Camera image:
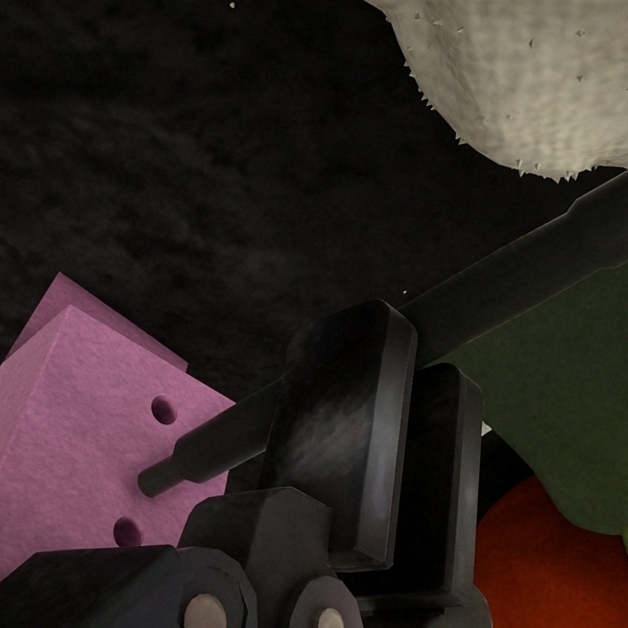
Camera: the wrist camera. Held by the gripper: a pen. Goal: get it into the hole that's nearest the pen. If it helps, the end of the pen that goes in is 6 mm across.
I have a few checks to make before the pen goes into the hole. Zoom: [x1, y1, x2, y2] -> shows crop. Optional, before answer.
[50, 370, 250, 570]
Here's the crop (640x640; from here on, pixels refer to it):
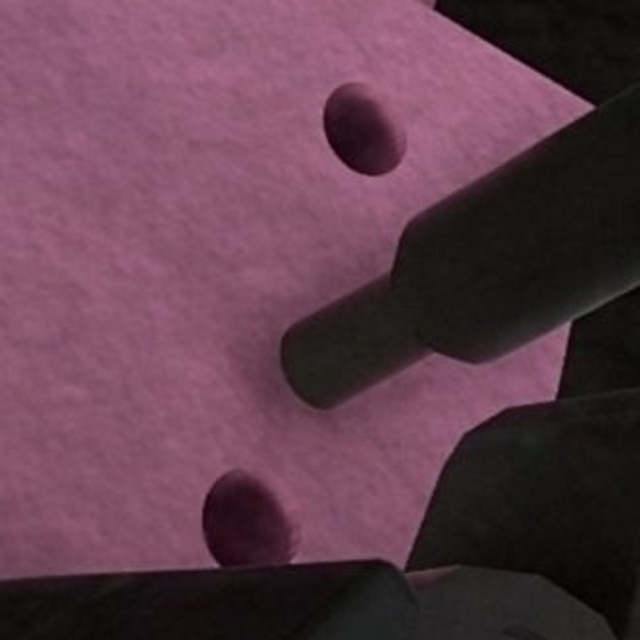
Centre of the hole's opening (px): (252, 523)
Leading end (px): (318, 363)
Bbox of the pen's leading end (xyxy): [279, 318, 355, 410]
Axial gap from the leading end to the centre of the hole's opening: 5.6 mm
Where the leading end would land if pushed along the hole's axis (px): (269, 389)
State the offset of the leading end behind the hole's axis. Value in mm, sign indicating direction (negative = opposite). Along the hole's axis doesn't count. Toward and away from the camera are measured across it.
5.0
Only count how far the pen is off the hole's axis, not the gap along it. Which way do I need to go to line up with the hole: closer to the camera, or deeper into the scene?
Closer to the camera.
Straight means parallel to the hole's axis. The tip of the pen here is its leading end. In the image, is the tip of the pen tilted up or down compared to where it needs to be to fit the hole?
down
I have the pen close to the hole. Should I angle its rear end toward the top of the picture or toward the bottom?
Bottom
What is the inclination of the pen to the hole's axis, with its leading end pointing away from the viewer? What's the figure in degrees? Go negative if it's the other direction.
-8
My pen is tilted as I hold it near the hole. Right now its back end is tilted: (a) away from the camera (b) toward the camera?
a
